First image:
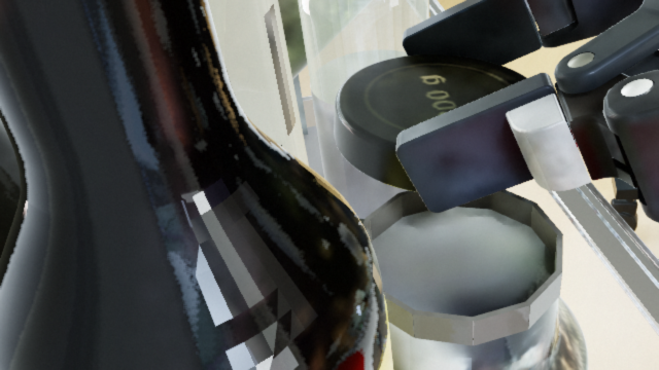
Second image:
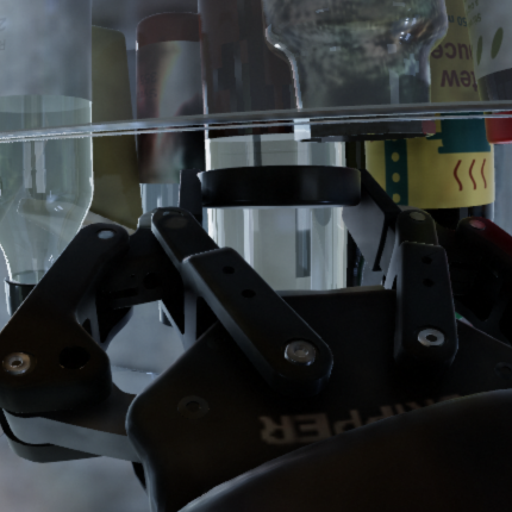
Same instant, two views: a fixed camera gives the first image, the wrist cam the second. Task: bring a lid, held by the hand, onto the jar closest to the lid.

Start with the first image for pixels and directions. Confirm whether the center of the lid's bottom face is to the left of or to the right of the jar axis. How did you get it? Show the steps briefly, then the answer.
Leading end at (438, 134), jar at (456, 242)
Gap along the axis ≈ 11.8 mm
Pushed straight on, it lands at (439, 168)
Its miss has a component of 14.8 px to the left
Scale that way ≈ 3.73 px/mm
Offset = 14.8 / 3.73 = 4.0 mm
Answer: left
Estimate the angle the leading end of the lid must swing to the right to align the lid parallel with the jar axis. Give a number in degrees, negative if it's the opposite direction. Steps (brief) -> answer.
Leading end at (438, 134)
10 mm back along its center line: (441, 103)
If it were straight, that would be at (437, 103)
The difference has a component of 3.9 px to the right
At about 3.71 px/mm, that's 3.9 / 3.71 = 1.1 mm
Its back end leans asin(1.1 / 10) = 6° that way, so its leading end points to the left
Answer: +6
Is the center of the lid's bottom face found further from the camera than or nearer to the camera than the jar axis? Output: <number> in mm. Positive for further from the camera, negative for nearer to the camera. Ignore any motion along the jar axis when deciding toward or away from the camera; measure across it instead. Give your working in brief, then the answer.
The first image: leading end at (438, 134), jar at (456, 242)
The second image: leading end at (278, 173), jar at (364, 138)
Let g be the gap along the axis, d the offset away from the first image's camera, and s the offset to the right in the first image
s ≈ -4.0 mm
In the first image it looks 30.1 mm out along the axis: 0.75 g + 0.66 d + 0.01 s = 30.1
In the second image it looks -31.3 mm across the axis (right is positive): -0.92 d + 0.39 s = -31.3
Solving: g = 11.7 mm, d = 32.3 mm
Answer: +32.3
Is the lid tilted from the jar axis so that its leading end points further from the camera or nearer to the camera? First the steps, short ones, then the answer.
Leading end at (438, 134)
10 mm back along its center line: (441, 103)
If it were straight, that would be at (437, 103)
The difference has a component of 0.5 px further from the camera
At about 1.83 px/mm, that's 0.5 / 1.83 = 0.3 mm
Its back end leans asin(0.3 / 10) = 2° that way, so its leading end points nearer to the camera
Answer: nearer
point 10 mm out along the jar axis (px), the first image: (456, 211)
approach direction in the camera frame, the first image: [0.12, 0.80, 0.58]
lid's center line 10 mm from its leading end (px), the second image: (278, 202)
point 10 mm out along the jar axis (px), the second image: (365, 166)
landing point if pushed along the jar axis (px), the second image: (277, 140)
